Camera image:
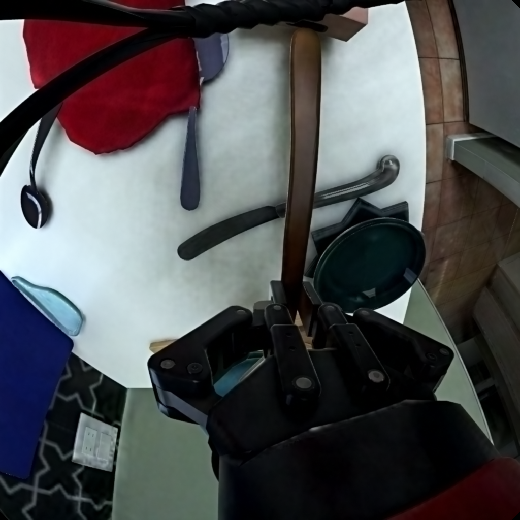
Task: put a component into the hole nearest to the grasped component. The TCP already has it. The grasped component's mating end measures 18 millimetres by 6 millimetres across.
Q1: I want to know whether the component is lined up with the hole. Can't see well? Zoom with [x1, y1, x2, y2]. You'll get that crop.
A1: [210, 0, 340, 130]
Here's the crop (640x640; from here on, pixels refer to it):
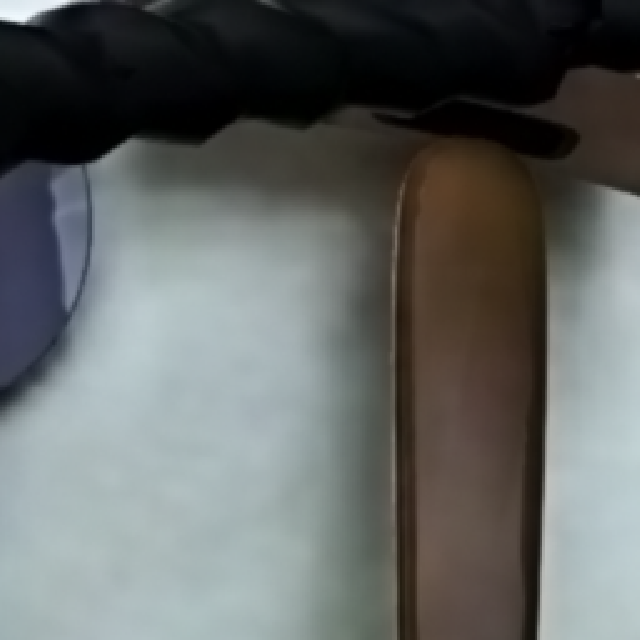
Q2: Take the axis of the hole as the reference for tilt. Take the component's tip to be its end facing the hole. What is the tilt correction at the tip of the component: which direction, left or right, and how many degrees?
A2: Right, 4.1°
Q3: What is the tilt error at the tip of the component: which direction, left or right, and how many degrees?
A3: Left, 4.1°
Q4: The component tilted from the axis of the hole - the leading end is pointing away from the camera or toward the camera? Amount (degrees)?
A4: Away, 0.8°
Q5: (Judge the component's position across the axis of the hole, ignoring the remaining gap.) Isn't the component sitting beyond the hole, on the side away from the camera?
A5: Yes
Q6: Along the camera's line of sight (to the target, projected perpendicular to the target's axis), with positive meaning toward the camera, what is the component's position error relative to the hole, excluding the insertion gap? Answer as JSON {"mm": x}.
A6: {"mm": -3.5}
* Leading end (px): (474, 142)
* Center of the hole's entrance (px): (475, 123)
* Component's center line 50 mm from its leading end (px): (461, 494)
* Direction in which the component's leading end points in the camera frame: [0.05, -0.92, -0.39]
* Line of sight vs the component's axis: 59.2°
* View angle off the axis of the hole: 59.1°
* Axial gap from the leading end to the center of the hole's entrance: 1.0 mm
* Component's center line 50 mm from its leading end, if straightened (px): (430, 492)
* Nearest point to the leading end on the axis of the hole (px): (474, 129)
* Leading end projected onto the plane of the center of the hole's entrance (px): (474, 136)
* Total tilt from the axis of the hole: 4.2°
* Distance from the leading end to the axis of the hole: 3.5 mm
